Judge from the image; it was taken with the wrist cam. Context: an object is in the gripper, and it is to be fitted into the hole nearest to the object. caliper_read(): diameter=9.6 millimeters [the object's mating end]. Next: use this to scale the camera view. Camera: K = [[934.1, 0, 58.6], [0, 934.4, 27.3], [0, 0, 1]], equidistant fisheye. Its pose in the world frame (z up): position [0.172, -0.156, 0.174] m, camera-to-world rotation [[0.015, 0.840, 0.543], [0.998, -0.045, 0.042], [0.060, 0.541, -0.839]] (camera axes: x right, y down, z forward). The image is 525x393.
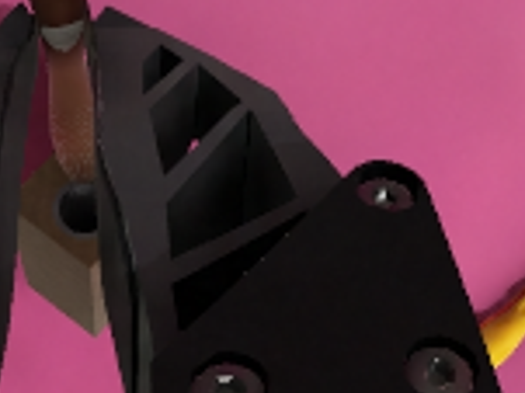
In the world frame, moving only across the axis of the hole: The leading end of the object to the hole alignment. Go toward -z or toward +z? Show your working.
Move to the right ≈ 0.0 mm, along [-0.06, 1.00, 0.03]
Move further from the camera ≈ -4.7 mm, along [-0.40, 0.00, -0.92]
z: 0.0 × 0.03 + -4.7 × -0.92 = 4.3 mm
Answer: +z
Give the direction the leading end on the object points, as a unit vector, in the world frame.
[0.87, 0.09, -0.49]
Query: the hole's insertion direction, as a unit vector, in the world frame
[0.91, 0.06, -0.40]
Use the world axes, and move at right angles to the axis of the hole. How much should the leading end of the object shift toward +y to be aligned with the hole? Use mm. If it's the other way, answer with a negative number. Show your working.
Move to the right ≈ 0.0 mm, along [-0.06, 1.00, 0.03]
Move further from the camera ≈ -4.7 mm, along [-0.40, 0.00, -0.92]
y: 0.0 × 1.0 + -4.7 × 0.0 = 0.0 mm
Answer: 0.0
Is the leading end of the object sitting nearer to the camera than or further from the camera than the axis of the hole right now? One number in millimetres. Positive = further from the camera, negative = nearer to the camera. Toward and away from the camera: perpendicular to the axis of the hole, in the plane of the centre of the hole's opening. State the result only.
4.7
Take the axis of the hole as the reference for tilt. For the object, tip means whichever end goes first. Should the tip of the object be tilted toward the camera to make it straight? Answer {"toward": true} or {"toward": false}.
{"toward": true}
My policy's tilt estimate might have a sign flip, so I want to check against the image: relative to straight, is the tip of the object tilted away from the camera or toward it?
The tip is tilted away from the camera.
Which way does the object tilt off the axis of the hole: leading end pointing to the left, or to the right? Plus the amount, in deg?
right, 1°
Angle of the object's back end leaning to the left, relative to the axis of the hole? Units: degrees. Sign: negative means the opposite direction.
1
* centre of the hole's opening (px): [85, 208]
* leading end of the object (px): [82, 171]
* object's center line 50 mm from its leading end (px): [66, 70]
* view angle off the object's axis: 19°
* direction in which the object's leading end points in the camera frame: [0.07, 0.46, 0.88]
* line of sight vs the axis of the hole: 22°
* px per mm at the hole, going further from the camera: 4.3
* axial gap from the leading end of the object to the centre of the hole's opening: 9.2 mm
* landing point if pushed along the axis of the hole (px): [83, 188]
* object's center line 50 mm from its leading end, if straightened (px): [72, 44]
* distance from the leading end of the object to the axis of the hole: 4.7 mm
